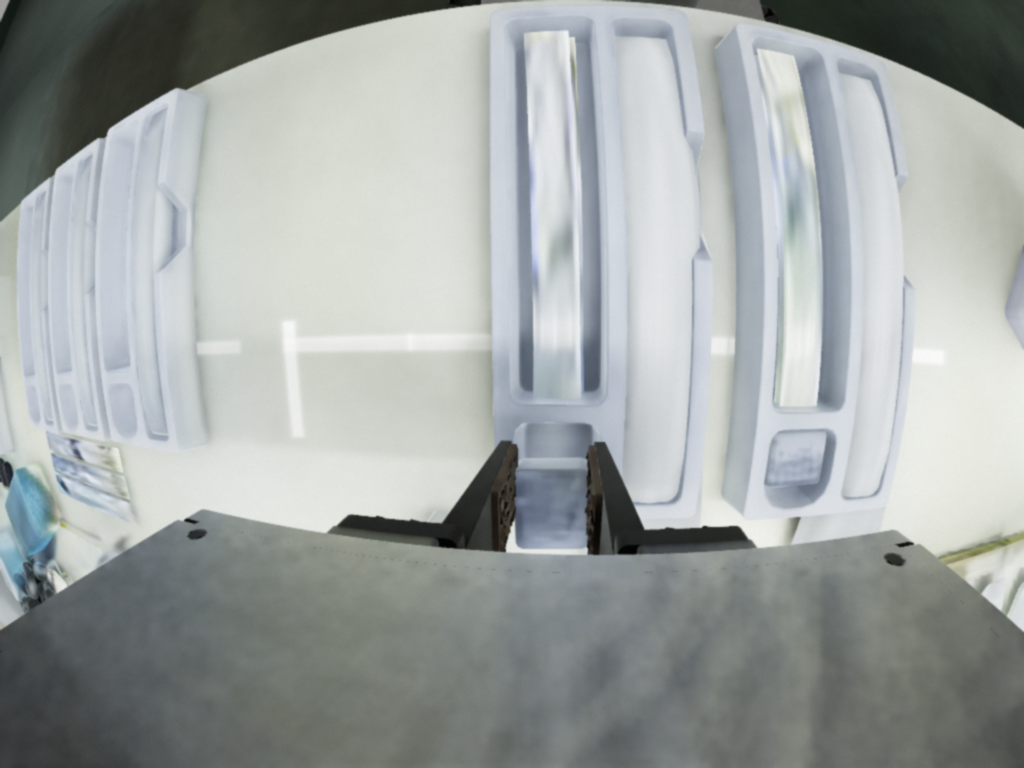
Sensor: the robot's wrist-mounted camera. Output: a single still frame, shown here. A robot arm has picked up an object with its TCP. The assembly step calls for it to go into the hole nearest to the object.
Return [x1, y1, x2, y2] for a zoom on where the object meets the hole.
[450, 400, 630, 580]
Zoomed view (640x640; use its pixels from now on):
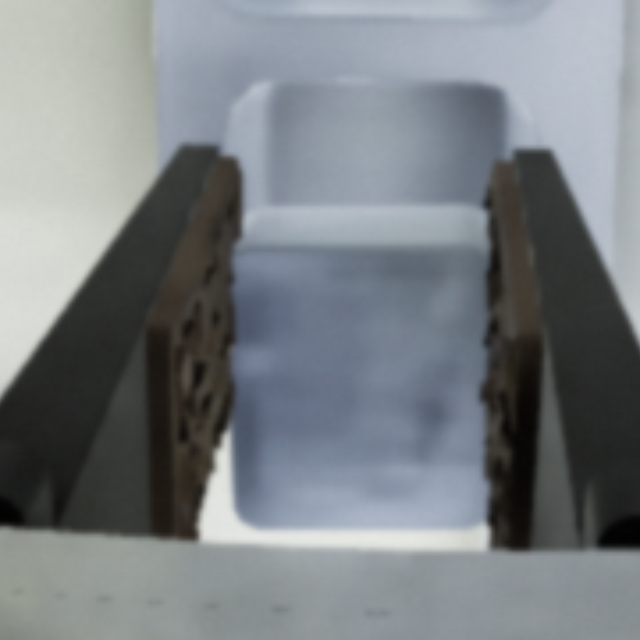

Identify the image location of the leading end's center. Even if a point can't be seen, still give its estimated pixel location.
(367, 339)

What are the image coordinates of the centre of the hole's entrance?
(379, 225)

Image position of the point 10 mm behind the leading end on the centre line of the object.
(363, 371)

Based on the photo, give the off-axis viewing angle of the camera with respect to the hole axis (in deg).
21

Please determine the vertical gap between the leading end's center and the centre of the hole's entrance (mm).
17.9

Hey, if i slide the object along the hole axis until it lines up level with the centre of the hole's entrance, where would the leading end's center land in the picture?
(375, 278)

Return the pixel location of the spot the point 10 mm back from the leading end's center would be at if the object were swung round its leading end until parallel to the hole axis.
(363, 378)

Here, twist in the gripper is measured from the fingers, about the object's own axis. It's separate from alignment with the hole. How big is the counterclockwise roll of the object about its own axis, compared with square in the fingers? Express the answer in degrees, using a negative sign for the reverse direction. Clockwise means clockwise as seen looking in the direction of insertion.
+2

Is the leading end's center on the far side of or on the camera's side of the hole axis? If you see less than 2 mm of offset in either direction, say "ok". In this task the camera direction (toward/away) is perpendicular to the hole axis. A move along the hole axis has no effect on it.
far side

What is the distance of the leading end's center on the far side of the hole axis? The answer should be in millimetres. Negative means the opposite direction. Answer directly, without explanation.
+6.9

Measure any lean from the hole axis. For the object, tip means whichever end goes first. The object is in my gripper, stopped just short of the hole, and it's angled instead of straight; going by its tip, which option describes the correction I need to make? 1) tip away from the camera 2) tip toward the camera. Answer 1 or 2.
2

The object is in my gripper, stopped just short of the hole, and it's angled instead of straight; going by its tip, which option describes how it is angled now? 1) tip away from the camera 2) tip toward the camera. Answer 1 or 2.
1
